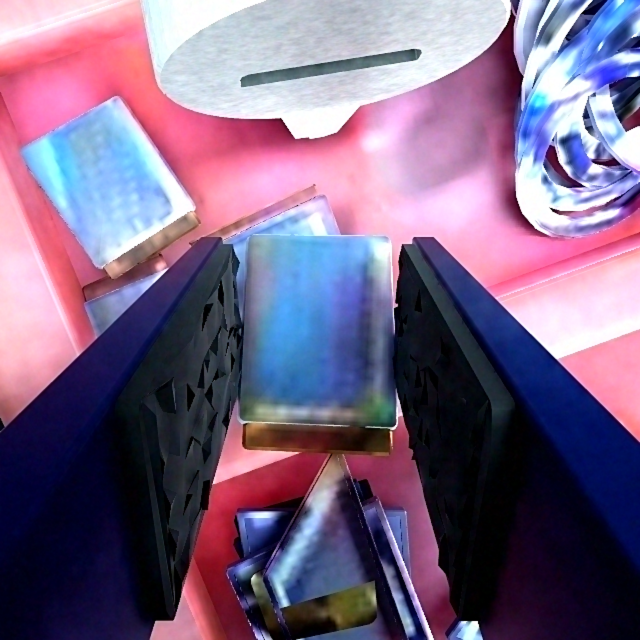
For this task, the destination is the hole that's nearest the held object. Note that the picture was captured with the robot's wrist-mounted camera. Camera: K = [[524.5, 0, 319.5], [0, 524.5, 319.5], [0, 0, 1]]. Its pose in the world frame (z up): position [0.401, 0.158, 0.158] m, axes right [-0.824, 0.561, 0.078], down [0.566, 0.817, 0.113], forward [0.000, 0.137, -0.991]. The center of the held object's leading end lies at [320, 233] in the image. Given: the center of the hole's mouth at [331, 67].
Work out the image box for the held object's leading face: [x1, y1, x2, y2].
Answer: [249, 227, 390, 239]
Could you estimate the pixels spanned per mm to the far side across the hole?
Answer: 2.1
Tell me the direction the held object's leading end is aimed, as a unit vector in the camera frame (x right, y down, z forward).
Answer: [0.00, -0.97, 0.23]
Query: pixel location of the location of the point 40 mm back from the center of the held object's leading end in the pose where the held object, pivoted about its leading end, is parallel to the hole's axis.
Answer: [353, 433]
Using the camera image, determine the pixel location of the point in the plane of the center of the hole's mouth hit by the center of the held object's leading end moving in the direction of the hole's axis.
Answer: [298, 93]
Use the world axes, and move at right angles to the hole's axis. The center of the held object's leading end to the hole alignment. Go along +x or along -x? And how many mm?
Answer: -x, 4.6 mm
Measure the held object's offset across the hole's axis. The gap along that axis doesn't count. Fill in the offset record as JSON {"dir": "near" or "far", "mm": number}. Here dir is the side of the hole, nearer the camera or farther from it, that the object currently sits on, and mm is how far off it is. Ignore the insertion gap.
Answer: {"dir": "far", "mm": 10.3}
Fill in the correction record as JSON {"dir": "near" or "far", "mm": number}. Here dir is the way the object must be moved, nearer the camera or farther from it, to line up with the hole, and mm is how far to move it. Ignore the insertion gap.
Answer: {"dir": "near", "mm": 10.3}
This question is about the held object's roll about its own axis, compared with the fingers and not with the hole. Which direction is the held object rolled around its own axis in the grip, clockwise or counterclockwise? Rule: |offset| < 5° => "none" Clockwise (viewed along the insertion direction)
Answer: clockwise
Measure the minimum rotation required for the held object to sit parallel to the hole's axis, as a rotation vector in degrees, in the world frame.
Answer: [-18, 8, 11]
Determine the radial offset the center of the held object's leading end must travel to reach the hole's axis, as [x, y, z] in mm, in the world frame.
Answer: [-4.6, 2.1, 11.0]
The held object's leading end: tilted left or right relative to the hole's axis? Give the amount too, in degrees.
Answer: right, 8°
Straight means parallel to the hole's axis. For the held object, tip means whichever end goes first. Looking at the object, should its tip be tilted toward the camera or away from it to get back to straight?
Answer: toward
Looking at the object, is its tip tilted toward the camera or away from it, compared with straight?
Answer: away
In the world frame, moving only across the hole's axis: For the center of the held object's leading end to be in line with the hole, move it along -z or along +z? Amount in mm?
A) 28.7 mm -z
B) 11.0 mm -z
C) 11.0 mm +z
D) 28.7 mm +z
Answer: C
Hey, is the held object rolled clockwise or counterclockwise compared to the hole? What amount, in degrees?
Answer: clockwise, 5°
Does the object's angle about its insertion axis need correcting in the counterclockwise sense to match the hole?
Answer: Yes.
